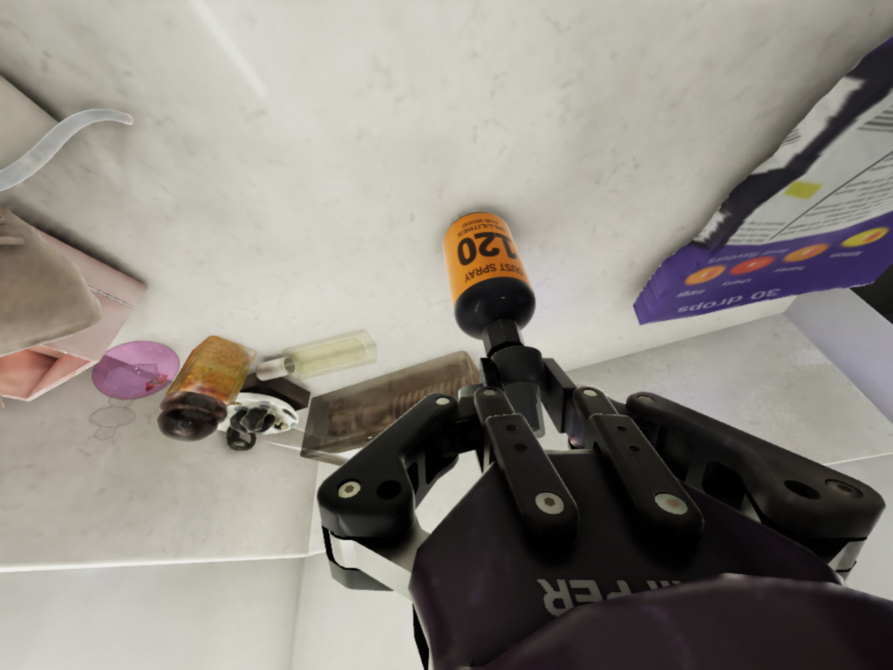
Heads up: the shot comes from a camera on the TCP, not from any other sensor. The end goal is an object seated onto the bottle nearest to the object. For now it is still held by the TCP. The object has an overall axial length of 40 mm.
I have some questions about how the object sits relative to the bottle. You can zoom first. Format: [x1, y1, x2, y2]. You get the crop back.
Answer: [440, 310, 570, 440]
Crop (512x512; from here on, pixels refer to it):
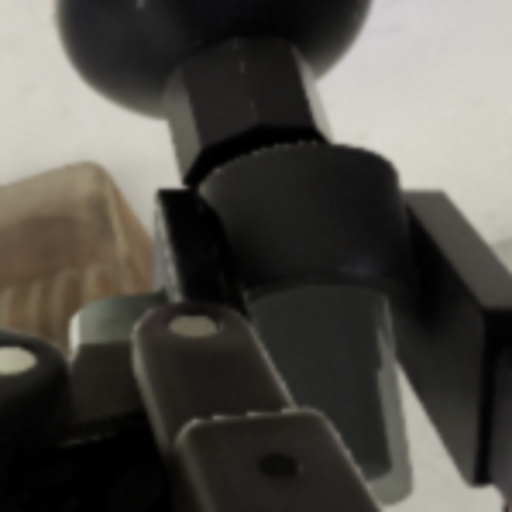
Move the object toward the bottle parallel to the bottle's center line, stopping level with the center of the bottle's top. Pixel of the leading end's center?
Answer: [290, 167]
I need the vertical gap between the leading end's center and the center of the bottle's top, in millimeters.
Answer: 3.0 mm
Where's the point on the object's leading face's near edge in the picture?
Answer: [284, 142]
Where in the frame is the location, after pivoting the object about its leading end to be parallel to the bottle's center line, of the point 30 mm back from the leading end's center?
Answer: [359, 402]
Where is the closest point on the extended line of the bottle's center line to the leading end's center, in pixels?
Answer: [264, 187]
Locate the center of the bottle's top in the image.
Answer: [258, 168]
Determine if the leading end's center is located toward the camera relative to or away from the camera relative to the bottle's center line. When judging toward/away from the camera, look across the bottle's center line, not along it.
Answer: away
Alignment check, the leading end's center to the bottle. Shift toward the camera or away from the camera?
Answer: toward
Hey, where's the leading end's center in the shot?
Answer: [296, 186]
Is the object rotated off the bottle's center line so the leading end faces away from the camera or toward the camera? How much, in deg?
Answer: toward, 4.3°
